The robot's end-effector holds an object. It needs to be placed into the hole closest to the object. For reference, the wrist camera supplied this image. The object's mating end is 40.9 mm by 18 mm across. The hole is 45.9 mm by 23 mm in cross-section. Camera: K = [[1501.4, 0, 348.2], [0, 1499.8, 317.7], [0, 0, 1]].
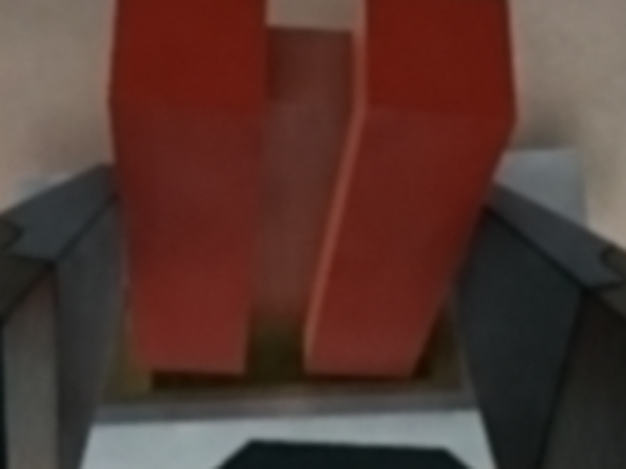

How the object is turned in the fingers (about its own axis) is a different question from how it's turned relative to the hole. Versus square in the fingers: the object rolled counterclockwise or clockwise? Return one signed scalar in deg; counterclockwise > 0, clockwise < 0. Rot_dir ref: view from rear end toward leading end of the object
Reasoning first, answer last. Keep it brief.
Across its leading end, its midline runs from (139, 313) to (407, 326)
Square in the fingers, that would run from (139, 313) to (407, 326)
So it's rolled about 0°
Answer: 0
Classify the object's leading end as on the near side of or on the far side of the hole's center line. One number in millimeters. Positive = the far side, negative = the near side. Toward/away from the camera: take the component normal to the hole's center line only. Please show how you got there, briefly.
Leading end at (274, 320), hole at (276, 316)
Gap along the axis ≈ 3.3 mm
Pushed straight in, it lands at (277, 330)
Its miss has a component of 13.2 px to the near side
Scale that way ≈ 5.82 px/mm
Offset = 13.2 / 5.82 = 2.3 mm
Answer: -2.3
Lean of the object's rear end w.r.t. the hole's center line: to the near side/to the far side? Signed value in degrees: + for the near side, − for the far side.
3
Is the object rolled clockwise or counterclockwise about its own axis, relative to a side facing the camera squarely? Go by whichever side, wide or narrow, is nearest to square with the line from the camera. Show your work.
Across its leading end, its midline runs from (139, 313) to (407, 326)
Square to the camera, that would run from (141, 299) to (406, 340)
So it's rolled about 7° counterclockwise
Answer: counterclockwise
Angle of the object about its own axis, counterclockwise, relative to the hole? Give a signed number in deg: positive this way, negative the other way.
0
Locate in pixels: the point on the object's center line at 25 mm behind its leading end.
(287, 234)
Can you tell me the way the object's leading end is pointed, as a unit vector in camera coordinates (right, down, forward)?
[-0.11, 0.46, 0.88]
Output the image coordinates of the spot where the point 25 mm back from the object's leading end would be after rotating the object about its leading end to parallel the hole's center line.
(250, 233)
